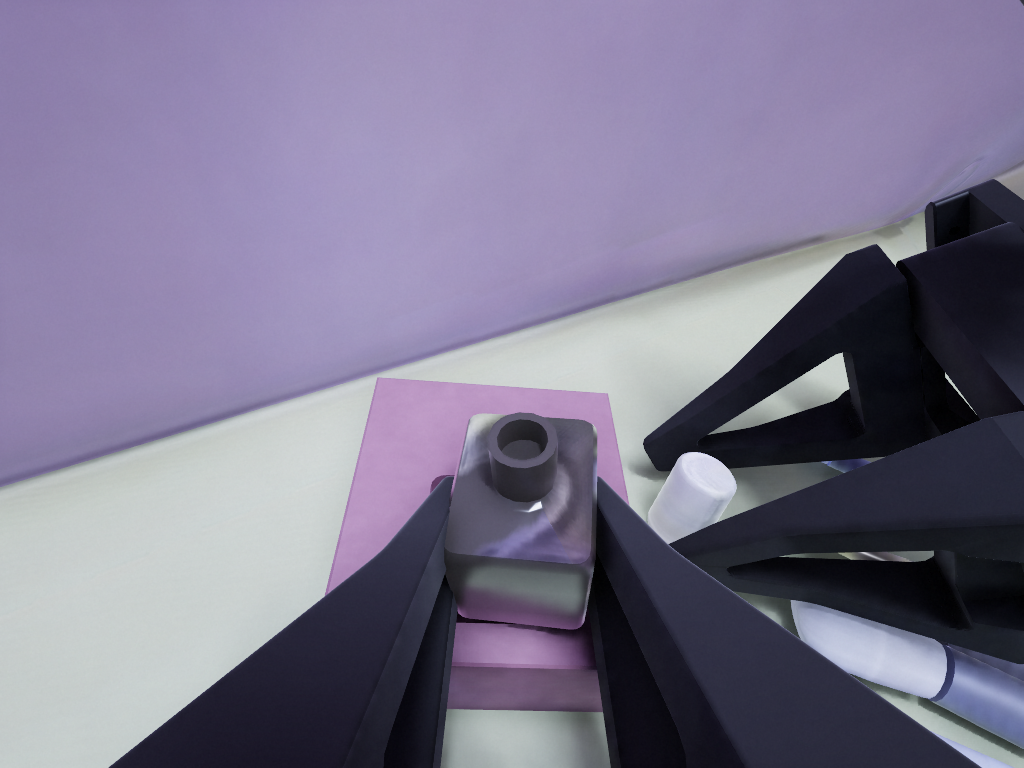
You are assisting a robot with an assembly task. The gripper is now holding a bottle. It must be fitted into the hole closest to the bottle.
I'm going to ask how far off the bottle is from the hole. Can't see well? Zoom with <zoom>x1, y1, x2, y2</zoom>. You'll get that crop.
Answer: <zoom>290, 400, 650, 760</zoom>
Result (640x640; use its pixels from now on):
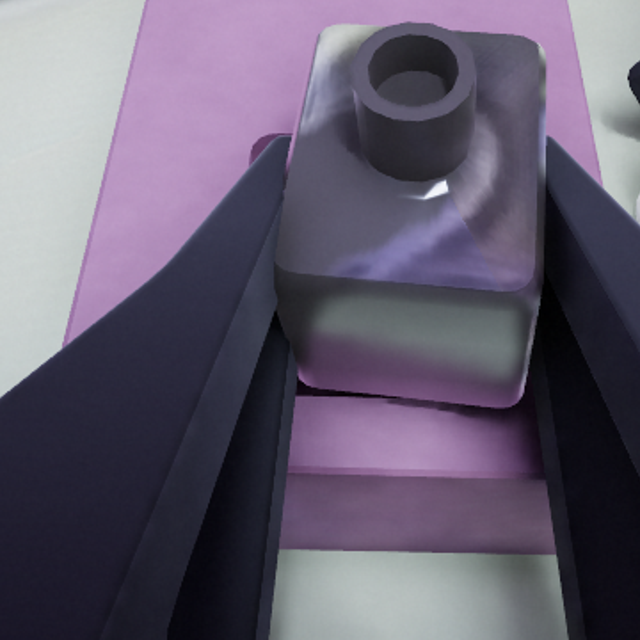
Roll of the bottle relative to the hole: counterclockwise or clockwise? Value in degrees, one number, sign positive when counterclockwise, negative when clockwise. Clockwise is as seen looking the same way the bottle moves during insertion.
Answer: -7
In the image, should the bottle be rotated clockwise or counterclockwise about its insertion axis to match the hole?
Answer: counterclockwise
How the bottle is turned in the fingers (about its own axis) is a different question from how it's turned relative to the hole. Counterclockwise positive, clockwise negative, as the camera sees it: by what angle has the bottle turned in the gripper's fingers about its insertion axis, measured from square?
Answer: -7°
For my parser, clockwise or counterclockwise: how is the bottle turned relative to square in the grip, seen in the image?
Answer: clockwise
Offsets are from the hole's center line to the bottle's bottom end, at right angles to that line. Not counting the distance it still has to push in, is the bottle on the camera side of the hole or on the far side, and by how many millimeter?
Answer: On the camera side, 2.2 mm.
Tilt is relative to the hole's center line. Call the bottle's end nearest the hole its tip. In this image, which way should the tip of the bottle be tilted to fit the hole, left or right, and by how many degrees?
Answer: Left, 6 degrees
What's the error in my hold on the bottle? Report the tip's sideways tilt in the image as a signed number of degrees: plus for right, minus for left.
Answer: 6°
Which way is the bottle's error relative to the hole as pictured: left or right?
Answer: Right
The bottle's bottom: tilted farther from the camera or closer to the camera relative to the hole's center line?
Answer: Farther
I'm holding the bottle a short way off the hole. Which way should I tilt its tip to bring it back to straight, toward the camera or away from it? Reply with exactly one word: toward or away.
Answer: toward
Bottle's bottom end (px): [420, 271]
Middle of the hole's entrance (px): [359, 253]
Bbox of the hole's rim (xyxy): [222, 131, 488, 402]
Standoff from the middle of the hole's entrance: 3.1 mm
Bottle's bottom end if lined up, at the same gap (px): [361, 241]
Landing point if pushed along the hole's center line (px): [417, 283]
